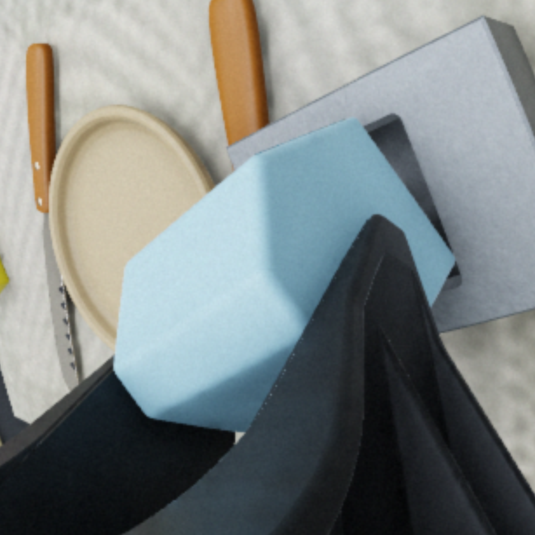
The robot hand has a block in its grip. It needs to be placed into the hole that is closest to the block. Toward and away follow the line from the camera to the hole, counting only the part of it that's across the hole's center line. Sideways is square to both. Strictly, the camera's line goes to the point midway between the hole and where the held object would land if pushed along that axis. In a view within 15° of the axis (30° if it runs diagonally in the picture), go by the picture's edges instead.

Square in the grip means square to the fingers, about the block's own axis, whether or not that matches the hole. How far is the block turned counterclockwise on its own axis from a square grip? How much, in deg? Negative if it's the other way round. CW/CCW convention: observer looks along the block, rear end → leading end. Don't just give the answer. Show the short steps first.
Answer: Across its leading end, its midline runs from (294,160) to (392,299)
Square in the fingers, that would run from (309,152) to (377,305)
So it's rolled about 13° counterclockwise
So: 13
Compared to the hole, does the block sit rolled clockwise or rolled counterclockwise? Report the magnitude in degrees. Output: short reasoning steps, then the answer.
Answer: Across its leading end, its midline runs from (294,160) to (392,299)
Matched to the hole, that would run from (308,152) to (378,305)
So it's rolled about 12° counterclockwise
So: Counterclockwise, 12°
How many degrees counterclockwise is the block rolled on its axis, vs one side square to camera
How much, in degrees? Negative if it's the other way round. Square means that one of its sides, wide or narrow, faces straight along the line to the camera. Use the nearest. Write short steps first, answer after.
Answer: Across its leading end, its midline runs from (294,160) to (392,299)
Square to the camera, that would run from (288,166) to (399,294)
So it's rolled about 6° clockwise
So: -6
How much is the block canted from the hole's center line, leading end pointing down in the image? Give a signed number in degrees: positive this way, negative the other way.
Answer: -8
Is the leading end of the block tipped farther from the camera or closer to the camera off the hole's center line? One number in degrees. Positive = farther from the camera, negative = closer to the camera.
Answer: 6
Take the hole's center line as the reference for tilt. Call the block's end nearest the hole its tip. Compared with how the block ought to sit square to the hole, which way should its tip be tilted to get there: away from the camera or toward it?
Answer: Toward it
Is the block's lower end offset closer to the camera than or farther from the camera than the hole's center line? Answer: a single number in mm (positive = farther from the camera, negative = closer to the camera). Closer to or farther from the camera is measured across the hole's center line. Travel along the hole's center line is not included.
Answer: 0.2
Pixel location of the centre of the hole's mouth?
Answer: (359,224)
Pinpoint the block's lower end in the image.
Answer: (344,230)
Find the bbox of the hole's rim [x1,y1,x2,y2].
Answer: [266, 110, 464, 323]
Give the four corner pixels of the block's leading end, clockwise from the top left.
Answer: (240,203), (355,113), (459,260), (333,332)
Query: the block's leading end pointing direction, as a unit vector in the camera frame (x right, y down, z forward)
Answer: [0.38, -0.23, 0.89]
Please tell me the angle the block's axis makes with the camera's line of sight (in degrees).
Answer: 28°
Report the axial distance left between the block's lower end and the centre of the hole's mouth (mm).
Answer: 8.3 mm
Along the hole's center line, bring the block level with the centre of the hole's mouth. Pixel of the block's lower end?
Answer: (358,224)
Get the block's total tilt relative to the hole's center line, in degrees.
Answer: 10°
